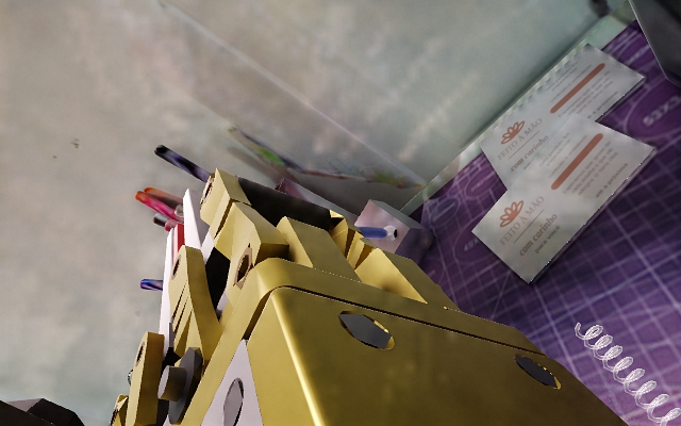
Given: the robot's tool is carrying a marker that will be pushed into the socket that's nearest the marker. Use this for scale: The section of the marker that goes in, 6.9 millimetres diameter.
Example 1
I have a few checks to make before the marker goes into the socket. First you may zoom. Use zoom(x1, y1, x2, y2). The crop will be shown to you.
zoom(340, 170, 450, 280)
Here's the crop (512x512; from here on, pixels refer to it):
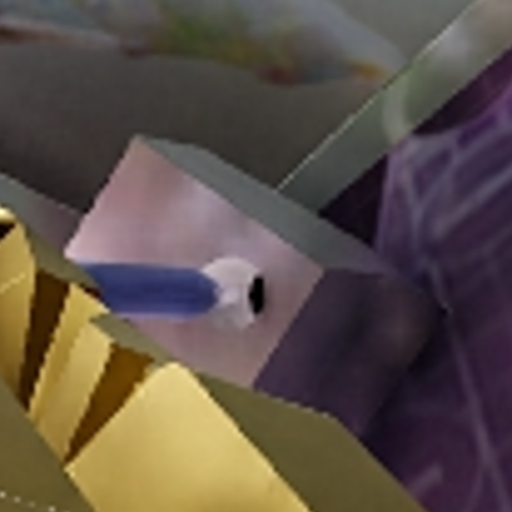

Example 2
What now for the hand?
Tilt the marker's tail end 5° to the near side, pivoting on its leading end. Shift the marker 1.6 mm to the far side. Then push it straight in.

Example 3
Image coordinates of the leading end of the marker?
(235, 295)

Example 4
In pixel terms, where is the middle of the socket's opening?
(230, 294)

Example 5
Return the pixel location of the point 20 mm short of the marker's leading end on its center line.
(168, 292)

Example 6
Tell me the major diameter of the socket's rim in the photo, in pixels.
74

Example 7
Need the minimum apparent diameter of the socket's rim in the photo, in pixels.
69

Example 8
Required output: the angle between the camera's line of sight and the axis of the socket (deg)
21

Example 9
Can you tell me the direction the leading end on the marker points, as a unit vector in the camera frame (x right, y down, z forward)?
[0.53, 0.06, 0.85]

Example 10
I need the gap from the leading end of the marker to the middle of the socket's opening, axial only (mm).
2.1

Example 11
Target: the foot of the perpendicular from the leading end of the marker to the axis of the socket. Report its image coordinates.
(224, 293)

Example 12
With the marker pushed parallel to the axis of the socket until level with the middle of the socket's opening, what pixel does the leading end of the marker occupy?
(240, 295)
